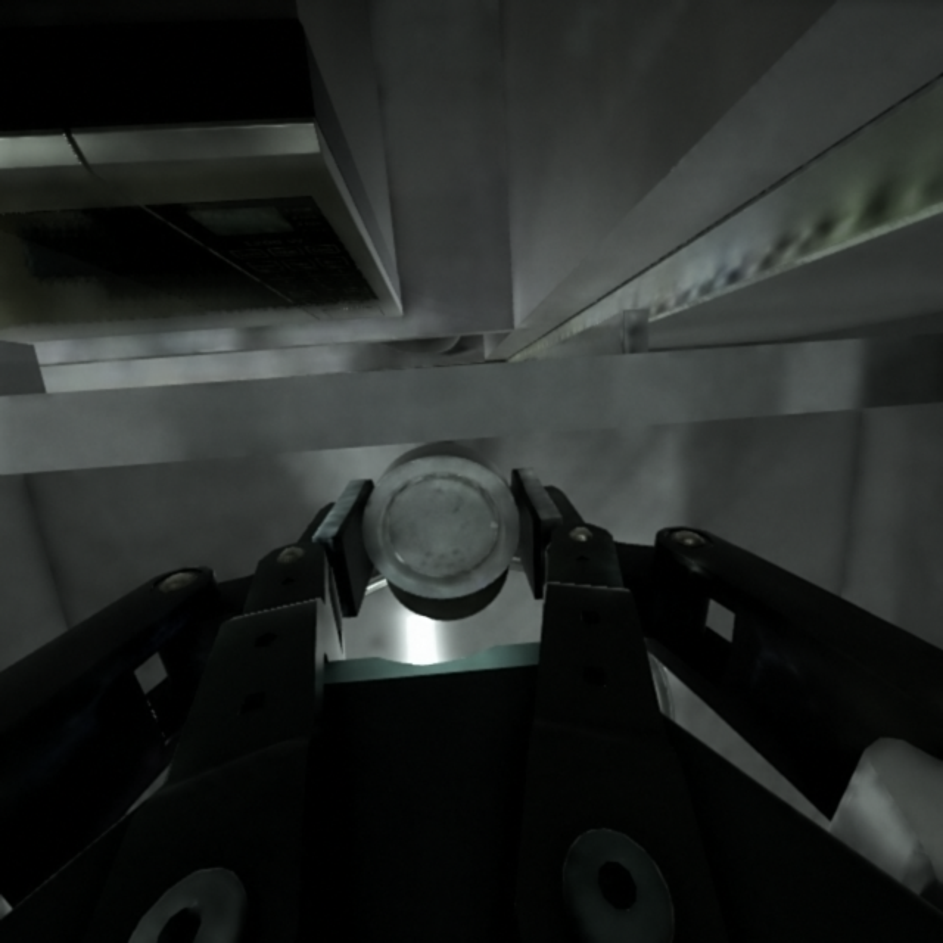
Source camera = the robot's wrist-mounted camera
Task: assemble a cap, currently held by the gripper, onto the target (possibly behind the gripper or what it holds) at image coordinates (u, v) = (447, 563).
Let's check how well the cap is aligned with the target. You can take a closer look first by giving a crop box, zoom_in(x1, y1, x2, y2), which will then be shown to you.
zoom_in(180, 310, 670, 800)
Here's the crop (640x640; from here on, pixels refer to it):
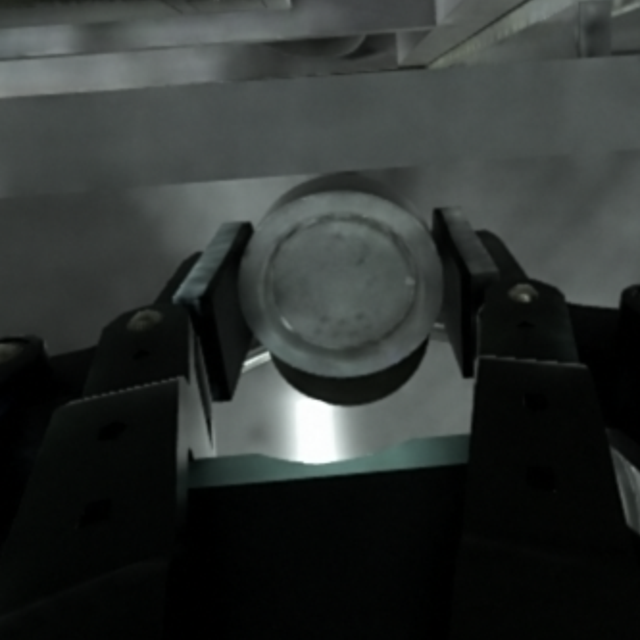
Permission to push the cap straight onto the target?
No. Swing the cap's back end 8° nearer to the camera, pivoting on its leading end. Move the cap 1.1 mm to the right and 20.4 mm further from the camera. Then slide it straight on.
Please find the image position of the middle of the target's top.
(348, 331)
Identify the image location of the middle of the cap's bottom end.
(343, 263)
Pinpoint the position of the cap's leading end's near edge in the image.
(343, 174)
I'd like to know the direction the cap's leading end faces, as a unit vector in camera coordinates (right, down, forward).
[-0.05, -0.32, 0.95]
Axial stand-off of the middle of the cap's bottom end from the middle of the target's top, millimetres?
9.9 mm
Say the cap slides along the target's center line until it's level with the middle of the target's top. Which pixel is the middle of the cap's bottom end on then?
(344, 251)
